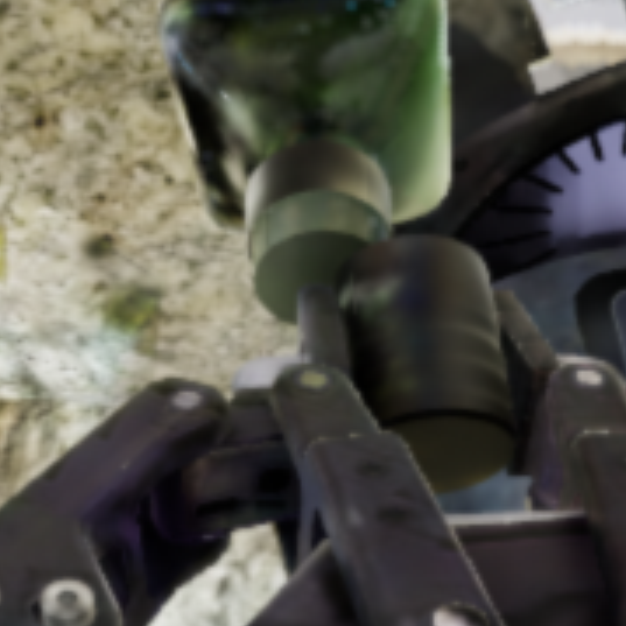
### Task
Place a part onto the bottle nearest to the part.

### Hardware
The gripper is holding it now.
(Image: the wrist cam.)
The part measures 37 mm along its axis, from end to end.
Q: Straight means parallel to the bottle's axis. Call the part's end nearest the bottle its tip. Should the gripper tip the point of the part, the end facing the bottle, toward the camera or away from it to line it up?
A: Away from it
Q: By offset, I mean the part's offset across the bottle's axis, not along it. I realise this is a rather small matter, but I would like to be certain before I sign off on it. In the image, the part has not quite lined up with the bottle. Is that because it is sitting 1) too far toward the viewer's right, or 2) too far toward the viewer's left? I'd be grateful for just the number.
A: 1
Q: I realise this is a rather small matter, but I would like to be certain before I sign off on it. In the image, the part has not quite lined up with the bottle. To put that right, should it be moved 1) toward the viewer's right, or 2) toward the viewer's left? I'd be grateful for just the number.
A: 2
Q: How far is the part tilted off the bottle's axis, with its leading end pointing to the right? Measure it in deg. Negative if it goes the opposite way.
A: 0
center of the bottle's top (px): (321, 282)
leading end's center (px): (409, 287)
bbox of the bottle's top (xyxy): [252, 230, 390, 329]
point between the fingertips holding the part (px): (403, 329)
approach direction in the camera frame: [0.04, -0.72, 0.69]
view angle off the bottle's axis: 44°
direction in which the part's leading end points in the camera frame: [0.02, -0.79, 0.61]
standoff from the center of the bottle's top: 4 mm
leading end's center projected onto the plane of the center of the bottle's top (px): (407, 272)
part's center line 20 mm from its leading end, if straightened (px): (420, 367)
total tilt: 6°
